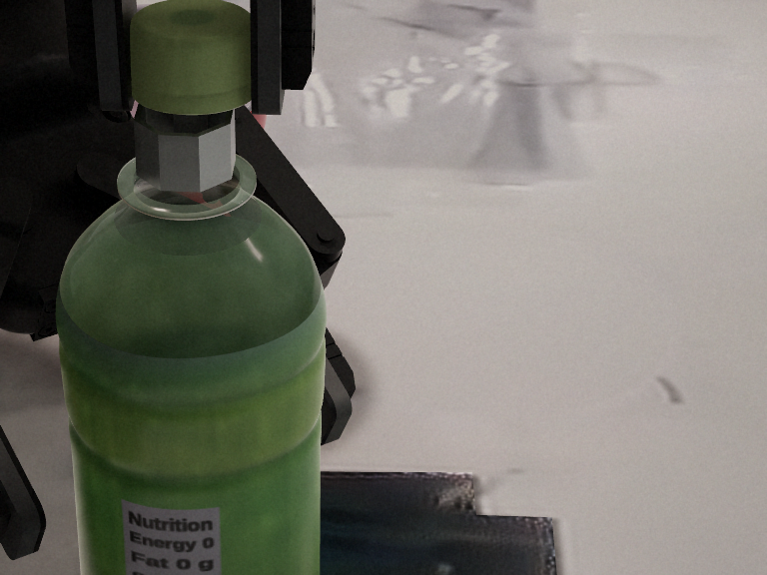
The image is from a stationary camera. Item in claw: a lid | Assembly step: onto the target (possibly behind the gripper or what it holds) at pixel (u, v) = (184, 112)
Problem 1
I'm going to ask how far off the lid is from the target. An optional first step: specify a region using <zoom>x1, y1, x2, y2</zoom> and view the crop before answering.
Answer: <zoom>60, 0, 280, 220</zoom>
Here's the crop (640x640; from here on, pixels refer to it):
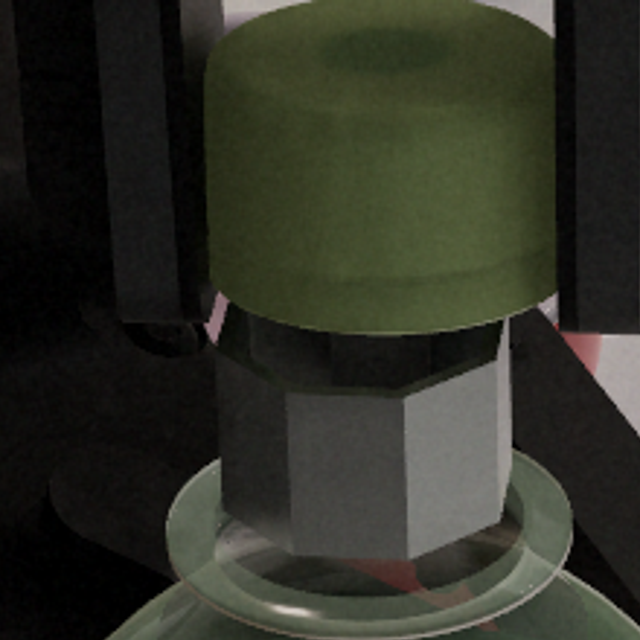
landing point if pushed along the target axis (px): (391,290)
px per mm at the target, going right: 12.7
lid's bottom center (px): (390,263)
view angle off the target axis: 61 degrees
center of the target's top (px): (362,326)

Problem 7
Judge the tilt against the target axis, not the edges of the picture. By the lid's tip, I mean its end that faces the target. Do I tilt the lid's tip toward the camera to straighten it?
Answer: No.

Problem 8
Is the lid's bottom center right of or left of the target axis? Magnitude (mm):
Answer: 2.4 mm right

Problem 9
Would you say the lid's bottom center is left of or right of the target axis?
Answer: right
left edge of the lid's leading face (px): (207,267)
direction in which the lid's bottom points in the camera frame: [-0.02, 0.89, 0.46]

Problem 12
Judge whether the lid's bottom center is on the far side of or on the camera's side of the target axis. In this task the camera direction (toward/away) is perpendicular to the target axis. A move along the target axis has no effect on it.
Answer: far side
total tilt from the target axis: 6 degrees
